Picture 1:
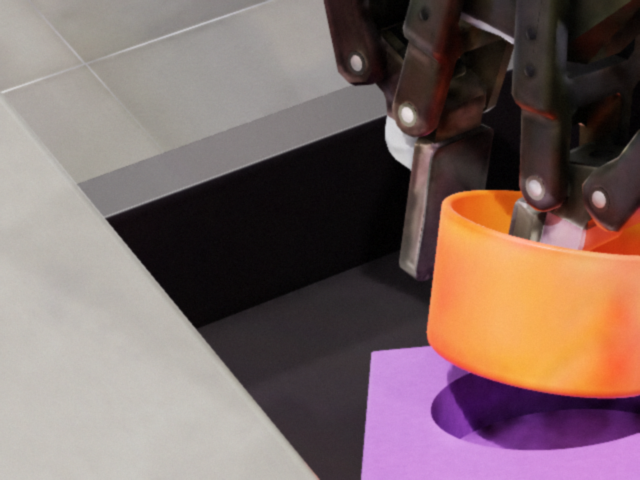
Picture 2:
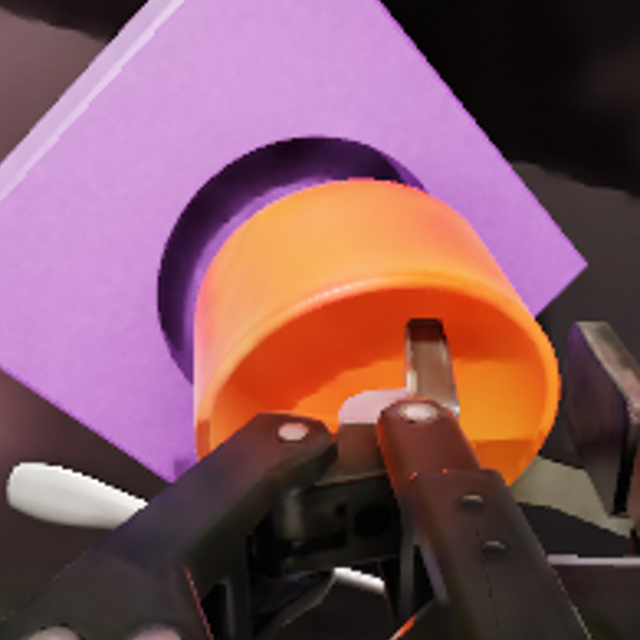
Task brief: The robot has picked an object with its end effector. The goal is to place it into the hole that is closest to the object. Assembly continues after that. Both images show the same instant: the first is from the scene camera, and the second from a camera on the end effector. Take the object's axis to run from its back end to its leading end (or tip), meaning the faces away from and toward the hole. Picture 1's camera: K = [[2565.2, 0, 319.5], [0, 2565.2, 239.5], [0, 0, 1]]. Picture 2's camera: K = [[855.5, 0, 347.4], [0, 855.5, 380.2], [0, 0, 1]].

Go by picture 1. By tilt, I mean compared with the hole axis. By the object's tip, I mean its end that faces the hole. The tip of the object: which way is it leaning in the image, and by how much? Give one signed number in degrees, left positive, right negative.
15°
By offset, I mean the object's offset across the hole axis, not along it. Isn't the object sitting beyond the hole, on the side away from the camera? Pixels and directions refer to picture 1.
Yes
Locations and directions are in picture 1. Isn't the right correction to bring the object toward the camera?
Yes
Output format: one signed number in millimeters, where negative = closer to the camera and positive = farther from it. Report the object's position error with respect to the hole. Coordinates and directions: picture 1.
4.2
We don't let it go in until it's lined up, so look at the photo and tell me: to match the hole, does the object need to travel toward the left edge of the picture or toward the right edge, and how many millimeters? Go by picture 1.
Toward the right edge, 2.3 mm
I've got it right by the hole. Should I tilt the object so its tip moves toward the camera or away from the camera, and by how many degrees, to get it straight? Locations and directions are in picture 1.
Tip away from the camera, 6°
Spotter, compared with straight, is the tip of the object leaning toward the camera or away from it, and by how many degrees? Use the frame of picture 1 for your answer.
Toward the camera, 6°
